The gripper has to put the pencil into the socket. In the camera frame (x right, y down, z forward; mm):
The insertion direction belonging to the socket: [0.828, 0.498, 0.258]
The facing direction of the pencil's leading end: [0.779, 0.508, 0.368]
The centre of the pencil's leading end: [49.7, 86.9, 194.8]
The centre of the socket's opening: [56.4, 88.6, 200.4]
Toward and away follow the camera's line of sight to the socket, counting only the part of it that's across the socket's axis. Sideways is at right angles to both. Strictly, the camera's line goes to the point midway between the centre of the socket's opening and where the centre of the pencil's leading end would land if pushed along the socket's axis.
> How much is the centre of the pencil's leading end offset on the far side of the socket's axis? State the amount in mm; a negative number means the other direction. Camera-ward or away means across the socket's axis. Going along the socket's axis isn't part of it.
-3.0
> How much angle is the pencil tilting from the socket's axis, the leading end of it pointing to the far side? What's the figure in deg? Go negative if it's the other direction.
+7
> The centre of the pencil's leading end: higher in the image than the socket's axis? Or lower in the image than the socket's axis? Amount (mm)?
3.0 mm lower
